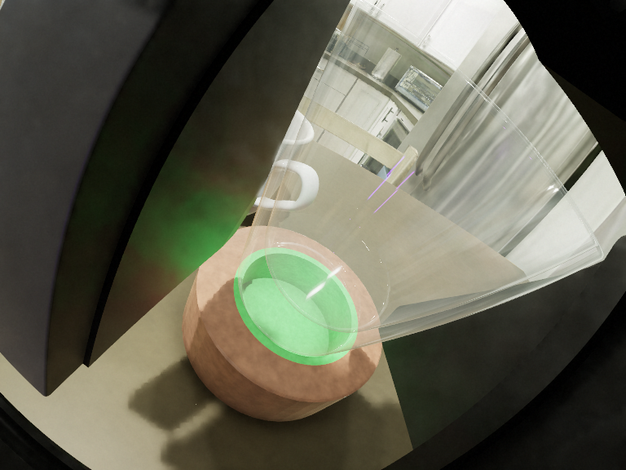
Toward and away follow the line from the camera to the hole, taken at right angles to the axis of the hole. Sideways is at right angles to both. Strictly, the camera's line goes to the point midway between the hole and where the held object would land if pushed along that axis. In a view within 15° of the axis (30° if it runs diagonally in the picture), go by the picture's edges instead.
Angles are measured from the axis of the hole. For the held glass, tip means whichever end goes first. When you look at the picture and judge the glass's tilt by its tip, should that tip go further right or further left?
The tip should go further right.
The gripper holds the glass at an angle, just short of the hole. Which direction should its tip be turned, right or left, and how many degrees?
Right, 5 degrees
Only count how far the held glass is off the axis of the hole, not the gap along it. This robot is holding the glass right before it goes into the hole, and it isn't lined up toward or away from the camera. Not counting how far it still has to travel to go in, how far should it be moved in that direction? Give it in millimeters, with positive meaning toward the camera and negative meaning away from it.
-22 mm
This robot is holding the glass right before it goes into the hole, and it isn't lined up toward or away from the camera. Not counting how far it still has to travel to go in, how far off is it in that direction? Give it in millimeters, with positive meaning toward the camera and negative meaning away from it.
+22 mm
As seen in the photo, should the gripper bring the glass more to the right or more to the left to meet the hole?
It should bring it more to the right.
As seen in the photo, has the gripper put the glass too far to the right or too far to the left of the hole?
It has put it too far to the left.
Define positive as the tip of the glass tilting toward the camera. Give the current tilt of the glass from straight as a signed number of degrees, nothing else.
-6
